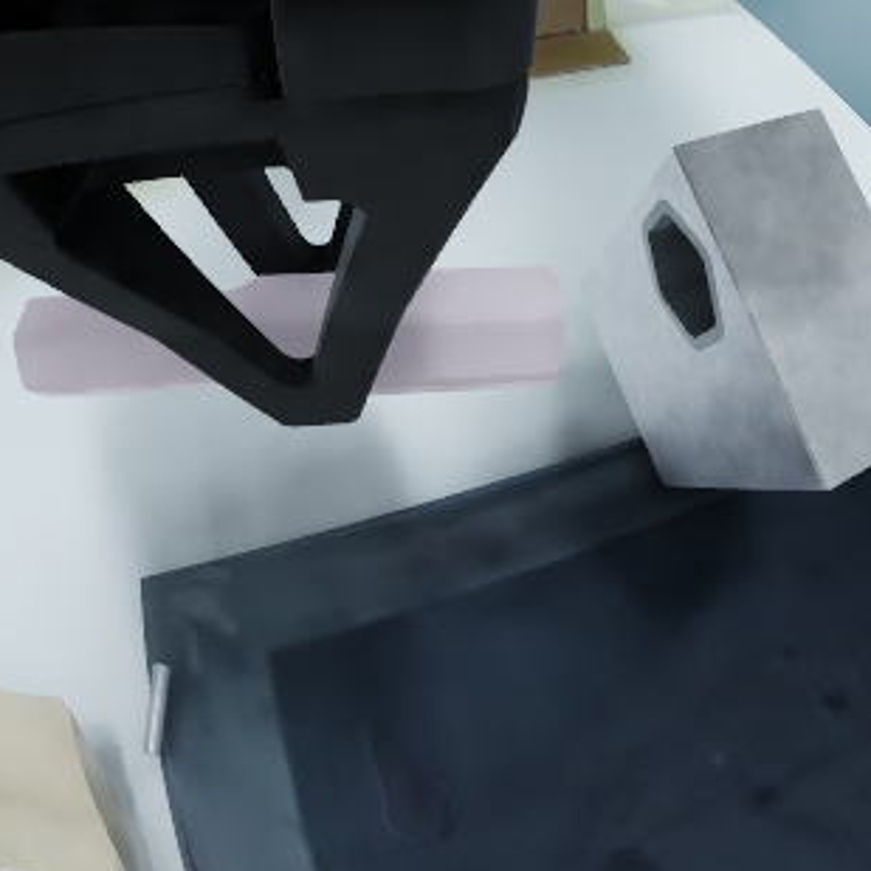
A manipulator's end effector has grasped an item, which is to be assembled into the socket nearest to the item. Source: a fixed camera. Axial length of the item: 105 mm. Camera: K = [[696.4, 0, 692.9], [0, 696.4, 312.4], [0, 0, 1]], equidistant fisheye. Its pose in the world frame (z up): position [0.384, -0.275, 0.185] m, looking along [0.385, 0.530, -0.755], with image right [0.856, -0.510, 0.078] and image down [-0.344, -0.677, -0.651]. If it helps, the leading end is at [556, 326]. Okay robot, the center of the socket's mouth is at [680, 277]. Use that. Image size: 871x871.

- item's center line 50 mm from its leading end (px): [283, 338]
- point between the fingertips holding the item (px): [326, 364]
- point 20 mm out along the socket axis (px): [586, 312]
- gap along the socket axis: 26.4 mm
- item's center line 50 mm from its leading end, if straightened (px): [299, 427]
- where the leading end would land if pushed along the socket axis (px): [681, 278]
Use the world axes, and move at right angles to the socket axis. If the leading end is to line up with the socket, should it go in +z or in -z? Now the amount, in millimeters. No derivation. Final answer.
-z, 0.2 mm
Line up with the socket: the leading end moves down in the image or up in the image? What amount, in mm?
up, 0.4 mm
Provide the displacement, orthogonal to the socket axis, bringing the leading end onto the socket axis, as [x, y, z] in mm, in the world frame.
[0.0, 0.7, -0.2]
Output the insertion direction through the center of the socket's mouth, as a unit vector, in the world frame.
[1.00, 0.00, 0.00]
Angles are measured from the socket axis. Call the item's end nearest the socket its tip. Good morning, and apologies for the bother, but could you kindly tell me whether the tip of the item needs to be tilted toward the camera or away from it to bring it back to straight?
Away
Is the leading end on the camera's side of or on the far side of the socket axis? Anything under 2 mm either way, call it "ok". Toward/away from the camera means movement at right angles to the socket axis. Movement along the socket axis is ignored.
ok
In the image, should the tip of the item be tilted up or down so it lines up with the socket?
up
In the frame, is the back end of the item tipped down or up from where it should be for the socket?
up
